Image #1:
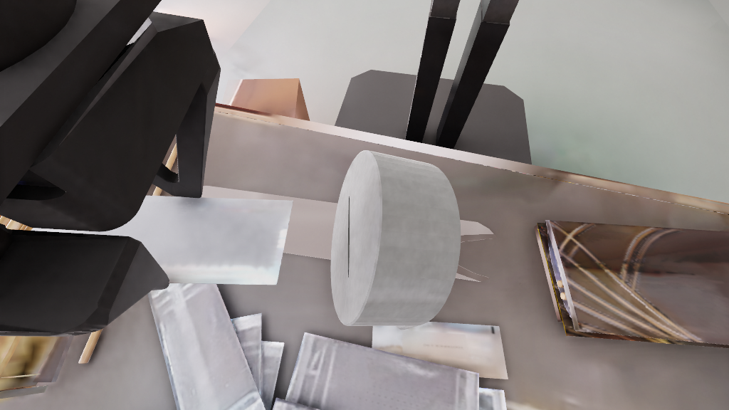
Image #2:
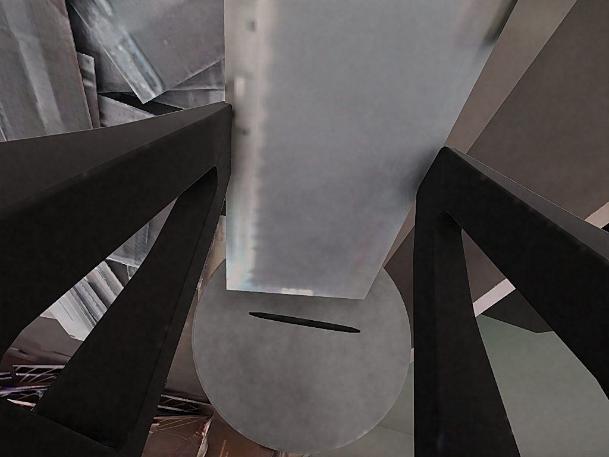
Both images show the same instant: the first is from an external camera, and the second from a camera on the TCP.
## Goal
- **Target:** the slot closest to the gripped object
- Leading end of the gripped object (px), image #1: (285, 238)
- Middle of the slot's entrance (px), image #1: (348, 233)
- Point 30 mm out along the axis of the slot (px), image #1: (294, 227)
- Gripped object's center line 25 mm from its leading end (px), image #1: (236, 237)
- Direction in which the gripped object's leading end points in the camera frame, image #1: [1.00, 0.03, 0.05]
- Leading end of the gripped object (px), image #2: (297, 294)
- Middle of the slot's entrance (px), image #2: (304, 322)
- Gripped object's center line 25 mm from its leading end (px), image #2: (309, 245)
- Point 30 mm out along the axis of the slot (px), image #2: (313, 301)
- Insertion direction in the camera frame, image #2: [-0.10, 0.50, 0.86]
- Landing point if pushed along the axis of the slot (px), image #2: (290, 319)
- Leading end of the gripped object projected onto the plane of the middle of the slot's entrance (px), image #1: (348, 244)
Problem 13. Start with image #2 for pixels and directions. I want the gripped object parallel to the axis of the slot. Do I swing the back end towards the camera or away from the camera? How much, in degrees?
15 degrees towards
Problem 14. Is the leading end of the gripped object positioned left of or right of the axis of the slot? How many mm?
6.3 mm left
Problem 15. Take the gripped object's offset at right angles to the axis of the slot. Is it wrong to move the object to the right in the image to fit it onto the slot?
No
